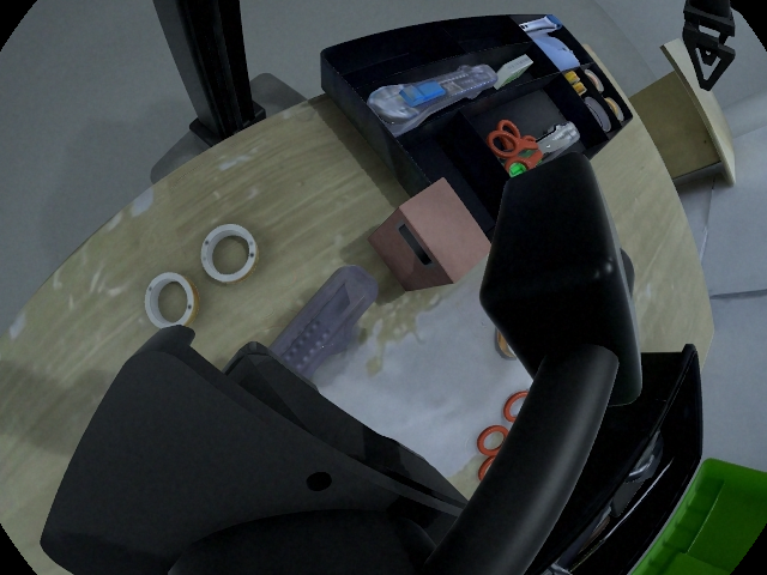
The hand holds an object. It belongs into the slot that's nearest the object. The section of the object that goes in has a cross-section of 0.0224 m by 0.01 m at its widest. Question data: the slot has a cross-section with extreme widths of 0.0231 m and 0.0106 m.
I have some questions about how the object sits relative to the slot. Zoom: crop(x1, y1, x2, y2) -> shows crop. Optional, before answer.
crop(220, 140, 480, 400)
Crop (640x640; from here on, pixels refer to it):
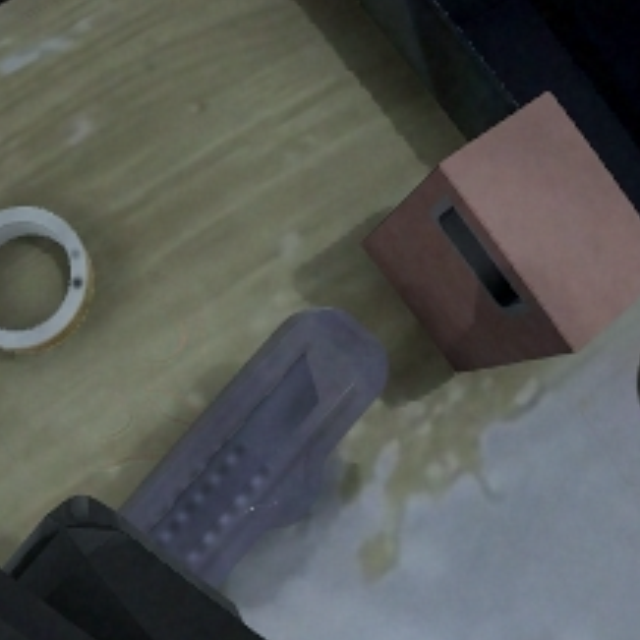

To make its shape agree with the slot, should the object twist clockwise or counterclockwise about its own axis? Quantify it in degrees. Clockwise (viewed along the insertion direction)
Counterclockwise, 15°

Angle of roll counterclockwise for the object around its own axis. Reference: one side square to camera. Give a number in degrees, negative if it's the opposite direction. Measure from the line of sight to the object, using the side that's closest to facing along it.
-20

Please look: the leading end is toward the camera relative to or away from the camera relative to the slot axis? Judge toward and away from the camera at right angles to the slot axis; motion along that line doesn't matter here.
Away

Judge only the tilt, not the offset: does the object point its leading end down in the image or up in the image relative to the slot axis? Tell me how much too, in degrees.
Up, 11°

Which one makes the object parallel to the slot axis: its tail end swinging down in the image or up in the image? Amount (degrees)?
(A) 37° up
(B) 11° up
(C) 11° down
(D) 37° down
B
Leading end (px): (357, 328)
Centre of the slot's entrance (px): (478, 259)
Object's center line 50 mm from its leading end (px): (190, 523)
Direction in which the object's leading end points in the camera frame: [0.62, -0.74, 0.25]
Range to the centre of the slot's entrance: 15.2 cm
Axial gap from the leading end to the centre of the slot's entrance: 0.0263 m
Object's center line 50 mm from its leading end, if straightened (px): (155, 486)
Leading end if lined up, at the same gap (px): (376, 337)
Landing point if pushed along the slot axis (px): (455, 253)
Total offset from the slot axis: 0.0080 m
